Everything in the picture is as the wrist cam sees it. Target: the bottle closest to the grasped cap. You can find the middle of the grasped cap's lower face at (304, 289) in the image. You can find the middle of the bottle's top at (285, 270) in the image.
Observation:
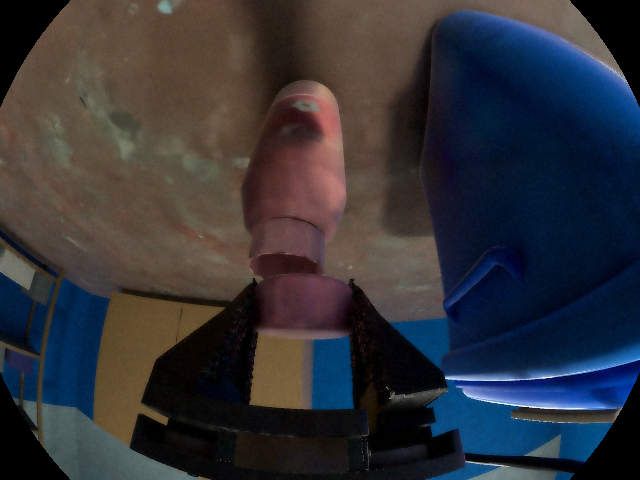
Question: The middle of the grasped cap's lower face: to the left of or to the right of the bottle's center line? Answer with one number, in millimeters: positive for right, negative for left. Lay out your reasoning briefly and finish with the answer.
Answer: Leading end at (304, 289), bottle at (285, 270)
Gap along the axis ≈ 14.0 mm
Pushed straight on, it lands at (305, 266)
Its miss has a component of 20.2 px right
Scale that way ≈ 1.68 px/mm
Offset = 20.2 / 1.68 = 12.0 mm
Answer: 12.0
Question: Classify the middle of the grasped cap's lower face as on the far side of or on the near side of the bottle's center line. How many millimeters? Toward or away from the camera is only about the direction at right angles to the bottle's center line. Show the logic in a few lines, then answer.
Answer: Leading end at (304, 289), bottle at (285, 270)
Gap along the axis ≈ 14.0 mm
Pushed straight on, it lands at (305, 266)
Its miss has a component of 5.5 px to the near side
Scale that way ≈ 0.68 px/mm
Offset = 5.5 / 0.68 = 8.1 mm
Answer: 8.1 mm to the near side
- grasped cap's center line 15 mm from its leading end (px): (303, 315)
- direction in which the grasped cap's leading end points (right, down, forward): [0.01, -0.87, 0.49]
